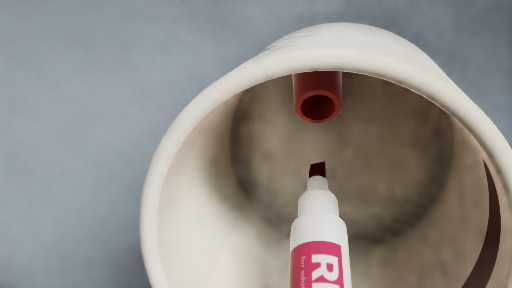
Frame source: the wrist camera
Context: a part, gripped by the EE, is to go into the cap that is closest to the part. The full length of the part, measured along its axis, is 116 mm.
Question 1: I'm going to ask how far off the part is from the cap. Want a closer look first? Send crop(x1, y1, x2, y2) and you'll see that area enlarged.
crop(220, 20, 460, 260)
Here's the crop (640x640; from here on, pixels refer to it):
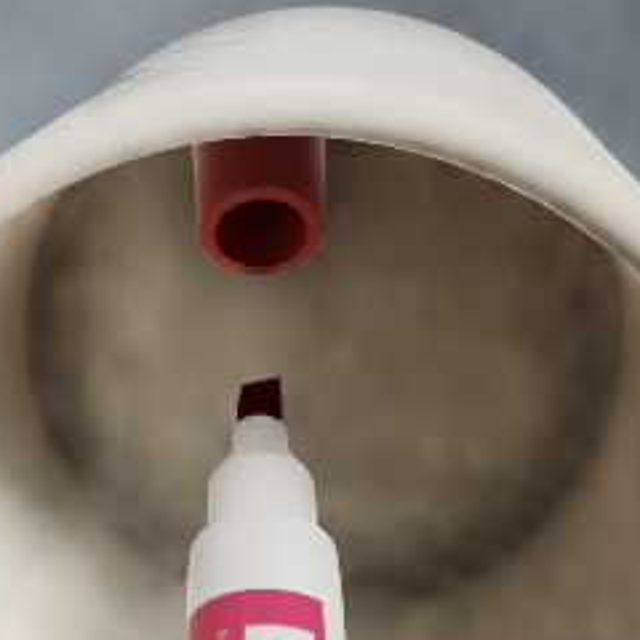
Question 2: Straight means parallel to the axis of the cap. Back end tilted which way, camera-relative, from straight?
Toward the camera.
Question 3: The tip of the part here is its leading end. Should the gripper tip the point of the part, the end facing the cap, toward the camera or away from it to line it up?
Toward the camera
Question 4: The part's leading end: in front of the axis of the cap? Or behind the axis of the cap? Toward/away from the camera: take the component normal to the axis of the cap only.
Behind
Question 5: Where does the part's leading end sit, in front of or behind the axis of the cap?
Behind
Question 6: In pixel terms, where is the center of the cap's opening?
(261, 234)
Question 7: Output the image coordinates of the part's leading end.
(263, 384)
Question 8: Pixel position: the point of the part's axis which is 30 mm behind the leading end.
(269, 597)
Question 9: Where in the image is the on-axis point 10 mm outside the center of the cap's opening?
(263, 288)
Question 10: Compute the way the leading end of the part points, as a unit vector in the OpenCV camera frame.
[0.06, -0.72, 0.70]
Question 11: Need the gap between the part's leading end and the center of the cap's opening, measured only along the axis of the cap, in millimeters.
24 mm
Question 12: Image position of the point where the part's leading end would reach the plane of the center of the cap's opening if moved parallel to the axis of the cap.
(258, 244)
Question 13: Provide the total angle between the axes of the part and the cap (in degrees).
2°
